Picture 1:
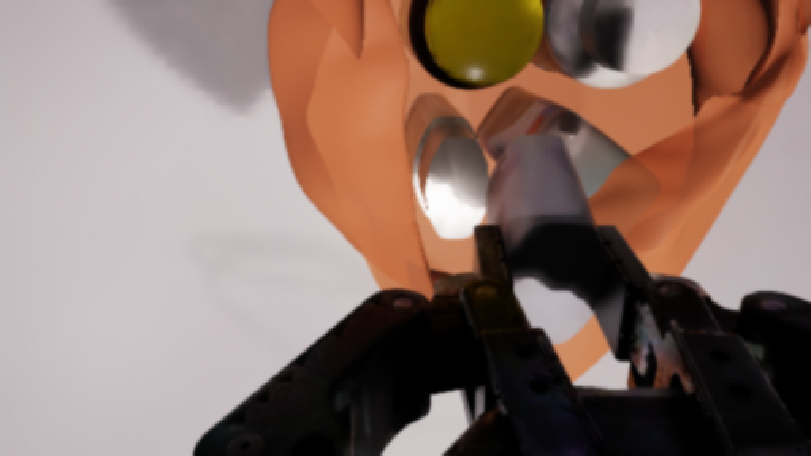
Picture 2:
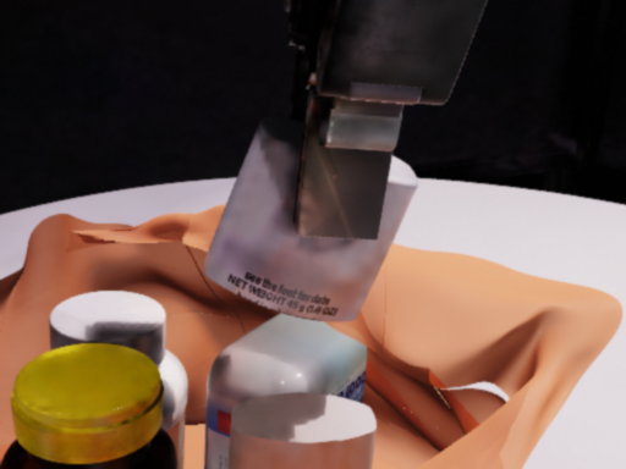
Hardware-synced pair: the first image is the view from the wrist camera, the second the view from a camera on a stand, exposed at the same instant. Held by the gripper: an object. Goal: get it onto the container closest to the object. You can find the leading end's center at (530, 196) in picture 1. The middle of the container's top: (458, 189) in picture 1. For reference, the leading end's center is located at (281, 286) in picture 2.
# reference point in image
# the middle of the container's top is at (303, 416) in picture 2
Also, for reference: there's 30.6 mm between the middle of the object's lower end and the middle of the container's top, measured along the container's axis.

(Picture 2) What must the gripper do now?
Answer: Swing the object's back end 17 degrees left and 4 degrees away from the camera, pivoting on its leading end. Move the object 9 mm right and 19 mm towards the camera. Then slide it straight on.
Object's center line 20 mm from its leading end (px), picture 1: (538, 233)
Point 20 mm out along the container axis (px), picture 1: (466, 206)
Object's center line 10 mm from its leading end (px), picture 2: (294, 257)
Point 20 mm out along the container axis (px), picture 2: (309, 353)
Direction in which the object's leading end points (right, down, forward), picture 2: [-0.37, 0.84, 0.39]
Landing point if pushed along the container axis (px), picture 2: (275, 379)
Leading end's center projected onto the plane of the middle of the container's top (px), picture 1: (509, 171)
